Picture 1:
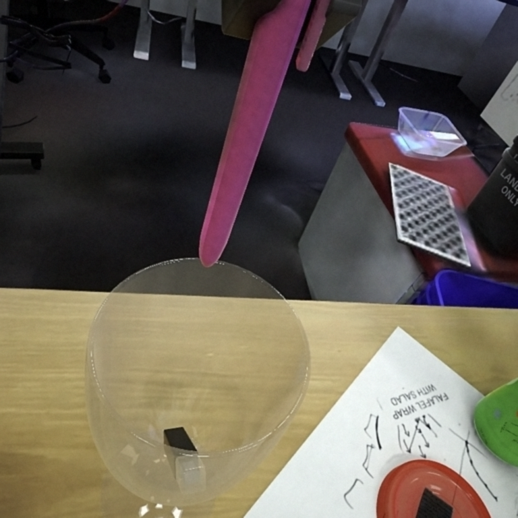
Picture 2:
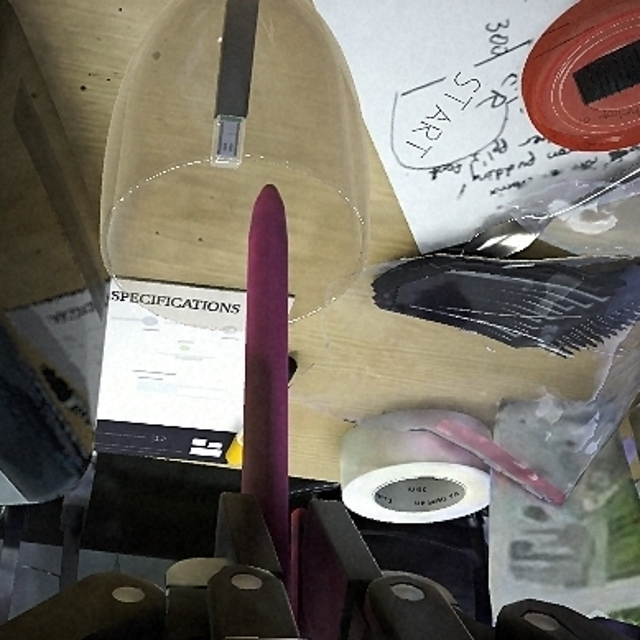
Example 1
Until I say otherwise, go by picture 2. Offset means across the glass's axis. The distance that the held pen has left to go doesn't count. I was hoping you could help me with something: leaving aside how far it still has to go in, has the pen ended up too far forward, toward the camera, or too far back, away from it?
forward
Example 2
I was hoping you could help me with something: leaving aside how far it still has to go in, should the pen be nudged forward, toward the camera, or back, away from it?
back
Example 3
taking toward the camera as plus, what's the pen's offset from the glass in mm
+30.9 mm
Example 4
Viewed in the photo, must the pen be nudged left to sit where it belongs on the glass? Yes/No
Yes
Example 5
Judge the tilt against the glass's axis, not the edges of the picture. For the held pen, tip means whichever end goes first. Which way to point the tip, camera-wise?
Away from the camera.
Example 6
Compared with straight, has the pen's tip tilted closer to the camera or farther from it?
Closer to the camera.
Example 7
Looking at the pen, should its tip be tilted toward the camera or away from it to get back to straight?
away
